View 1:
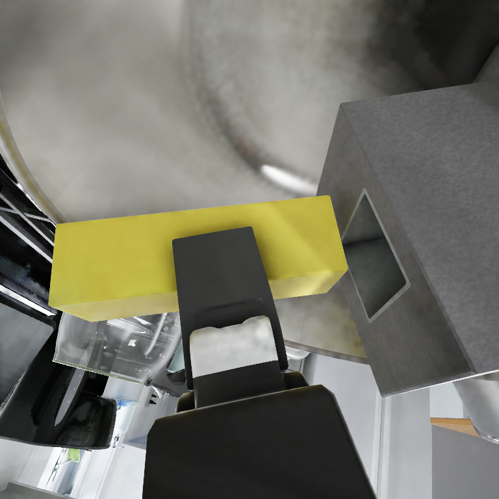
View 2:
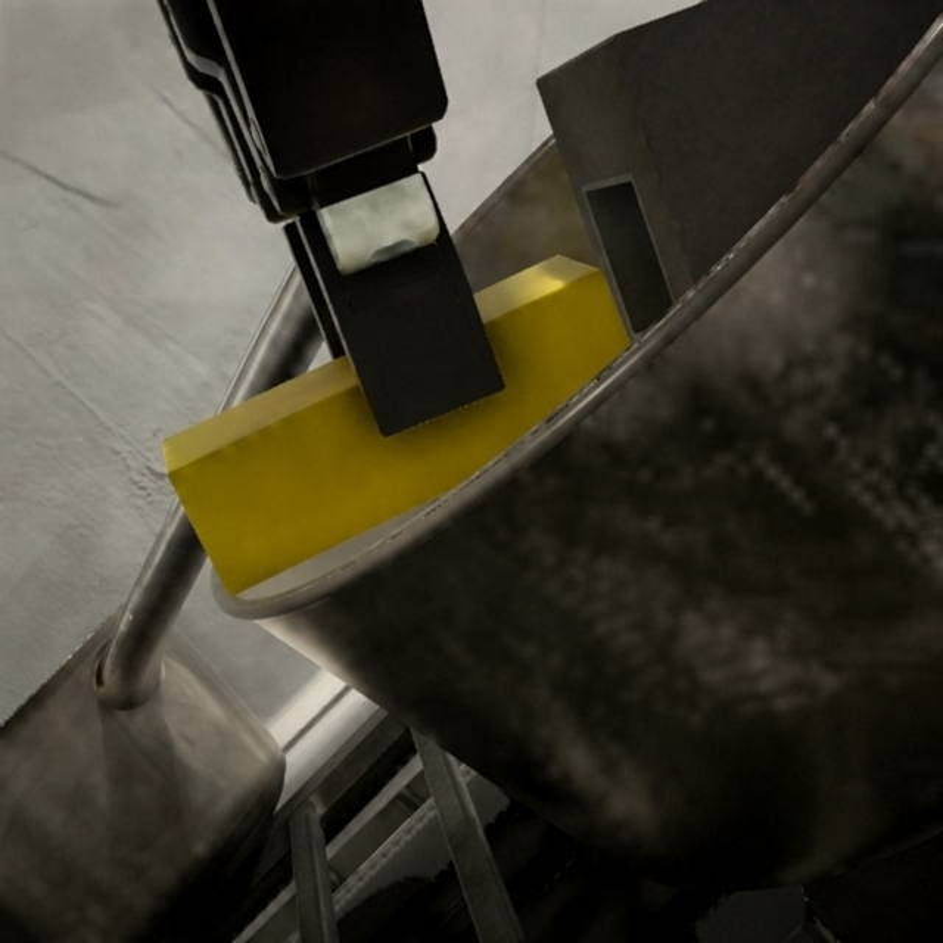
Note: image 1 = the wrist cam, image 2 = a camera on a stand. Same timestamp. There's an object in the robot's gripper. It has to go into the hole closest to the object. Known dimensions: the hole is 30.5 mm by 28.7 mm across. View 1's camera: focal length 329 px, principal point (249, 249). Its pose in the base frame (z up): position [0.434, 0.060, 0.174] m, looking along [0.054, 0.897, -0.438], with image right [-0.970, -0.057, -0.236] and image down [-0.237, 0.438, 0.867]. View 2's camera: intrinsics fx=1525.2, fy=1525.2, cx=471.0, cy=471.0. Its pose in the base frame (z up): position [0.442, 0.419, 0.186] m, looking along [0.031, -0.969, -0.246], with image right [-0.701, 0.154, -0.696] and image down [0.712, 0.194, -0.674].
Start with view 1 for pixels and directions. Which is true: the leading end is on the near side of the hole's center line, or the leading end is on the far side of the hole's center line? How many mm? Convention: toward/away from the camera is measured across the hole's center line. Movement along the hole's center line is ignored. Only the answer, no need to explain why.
5.3 mm to the far side

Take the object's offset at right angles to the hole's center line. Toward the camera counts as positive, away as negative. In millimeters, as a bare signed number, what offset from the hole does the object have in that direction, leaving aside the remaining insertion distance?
-5.3

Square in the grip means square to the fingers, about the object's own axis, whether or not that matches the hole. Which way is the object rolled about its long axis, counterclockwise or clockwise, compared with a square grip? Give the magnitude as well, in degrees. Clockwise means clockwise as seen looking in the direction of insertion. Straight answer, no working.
7° clockwise

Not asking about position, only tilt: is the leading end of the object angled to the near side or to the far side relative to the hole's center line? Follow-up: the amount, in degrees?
1° to the near side

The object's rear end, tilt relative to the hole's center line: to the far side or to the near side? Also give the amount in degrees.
1° to the far side

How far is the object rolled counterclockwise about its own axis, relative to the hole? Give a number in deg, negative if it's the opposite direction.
-7
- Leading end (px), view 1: (328, 247)
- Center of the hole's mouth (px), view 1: (367, 260)
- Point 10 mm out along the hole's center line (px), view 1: (335, 266)
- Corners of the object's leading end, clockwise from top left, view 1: (330, 193), (349, 270), (327, 293), (313, 230)
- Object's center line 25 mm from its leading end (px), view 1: (251, 256)
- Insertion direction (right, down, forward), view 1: [0.98, -0.18, 0.08]
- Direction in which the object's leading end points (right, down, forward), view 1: [0.99, -0.11, 0.06]
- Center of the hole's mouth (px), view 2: (632, 262)
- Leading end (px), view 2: (603, 321)
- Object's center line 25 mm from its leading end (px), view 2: (479, 381)
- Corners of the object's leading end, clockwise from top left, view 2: (558, 253), (602, 268), (651, 394), (605, 369)
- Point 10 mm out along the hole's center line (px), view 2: (582, 281)
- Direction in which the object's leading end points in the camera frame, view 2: [0.89, -0.43, 0.11]
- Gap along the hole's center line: 9.3 mm
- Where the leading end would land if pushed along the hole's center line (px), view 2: (650, 303)
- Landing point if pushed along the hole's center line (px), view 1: (356, 242)
